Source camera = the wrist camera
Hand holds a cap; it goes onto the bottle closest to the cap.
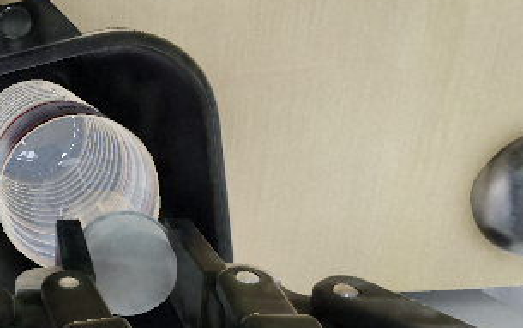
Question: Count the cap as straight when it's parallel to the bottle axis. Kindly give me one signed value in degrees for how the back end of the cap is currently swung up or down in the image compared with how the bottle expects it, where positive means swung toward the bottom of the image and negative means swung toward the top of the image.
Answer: +4°

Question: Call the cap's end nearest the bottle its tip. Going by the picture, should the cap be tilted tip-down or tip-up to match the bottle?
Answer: tip-down

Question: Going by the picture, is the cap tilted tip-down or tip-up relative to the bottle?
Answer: tip-up

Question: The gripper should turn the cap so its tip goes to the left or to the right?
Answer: So the tip goes to the left.
